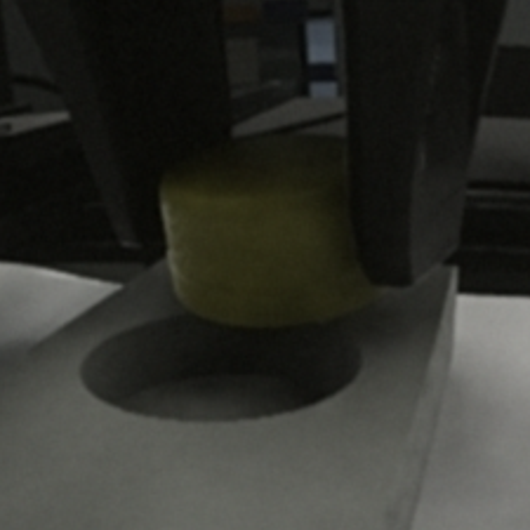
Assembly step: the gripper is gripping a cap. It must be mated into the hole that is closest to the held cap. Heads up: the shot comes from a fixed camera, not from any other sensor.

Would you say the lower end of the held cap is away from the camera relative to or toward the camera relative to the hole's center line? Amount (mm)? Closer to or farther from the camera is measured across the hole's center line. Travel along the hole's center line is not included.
Away, 17.3 mm
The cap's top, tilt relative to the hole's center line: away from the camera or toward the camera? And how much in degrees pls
Toward, 8 degrees
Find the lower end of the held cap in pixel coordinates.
(286, 273)
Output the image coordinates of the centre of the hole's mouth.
(220, 357)
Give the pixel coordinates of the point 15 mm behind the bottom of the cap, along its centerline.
(272, 171)
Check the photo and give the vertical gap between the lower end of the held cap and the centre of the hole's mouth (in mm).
5.2 mm
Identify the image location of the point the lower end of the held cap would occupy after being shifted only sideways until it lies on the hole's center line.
(218, 317)
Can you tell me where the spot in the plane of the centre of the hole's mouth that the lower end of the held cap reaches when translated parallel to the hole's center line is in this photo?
(287, 308)
